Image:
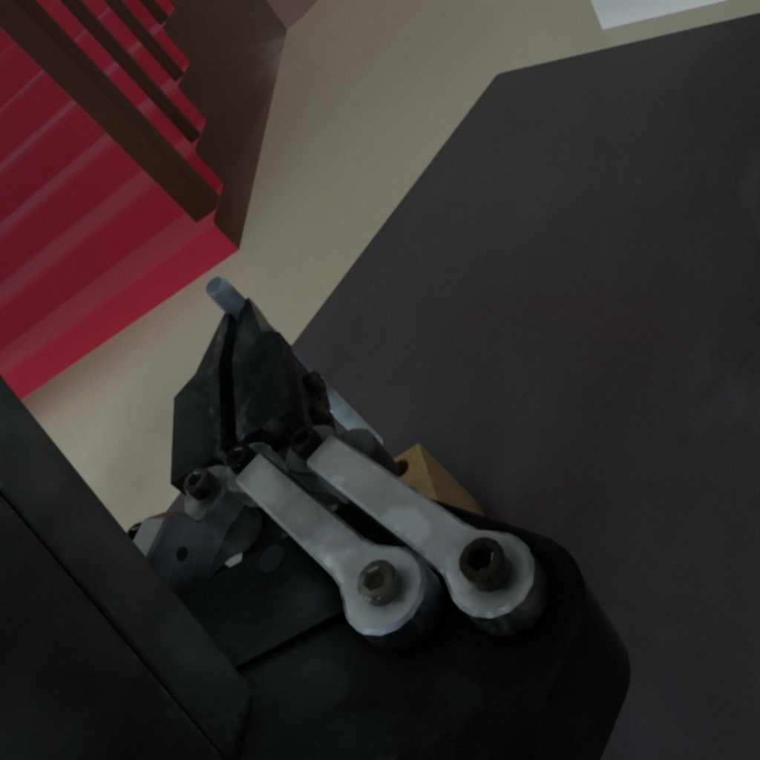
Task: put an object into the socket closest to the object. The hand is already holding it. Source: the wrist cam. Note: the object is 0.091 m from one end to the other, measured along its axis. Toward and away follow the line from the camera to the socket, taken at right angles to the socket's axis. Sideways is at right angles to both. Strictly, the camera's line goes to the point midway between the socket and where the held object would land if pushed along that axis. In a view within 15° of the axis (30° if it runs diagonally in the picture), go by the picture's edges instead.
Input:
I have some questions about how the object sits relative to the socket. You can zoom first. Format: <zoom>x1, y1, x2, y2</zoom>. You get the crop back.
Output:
<zoom>300, 350, 460, 510</zoom>
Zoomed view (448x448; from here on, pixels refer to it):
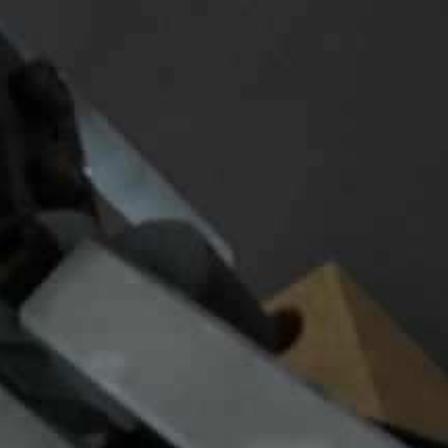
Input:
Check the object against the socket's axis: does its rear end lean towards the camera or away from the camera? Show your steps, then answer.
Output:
Leading end at (212, 266)
30 mm back along its center line: (95, 149)
If it were straight, that would be at (68, 128)
The difference has a component of 29.3 px towards the camera
At about 4.93 px/mm, that's 29.3 / 4.93 = 5.9 mm
Its rear end leans asin(5.9 / 30) = 11° that way, so its leading end points away from the camera
Answer: Towards
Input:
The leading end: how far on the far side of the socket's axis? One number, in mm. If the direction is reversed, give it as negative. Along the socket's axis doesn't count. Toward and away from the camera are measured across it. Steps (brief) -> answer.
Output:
Leading end at (212, 266), socket at (279, 332)
Gap along the axis ≈ 20.0 mm
Pushed straight in, it lands at (297, 346)
Its miss has a component of 23.0 px towards the camera
Scale that way ≈ 5.2 px/mm
Offset = 23.0 / 5.2 = 4.4 mm
Answer: -4.4
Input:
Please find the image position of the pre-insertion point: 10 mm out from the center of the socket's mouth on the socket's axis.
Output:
(238, 293)
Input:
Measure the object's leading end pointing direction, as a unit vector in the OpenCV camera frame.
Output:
[0.44, 0.51, 0.74]
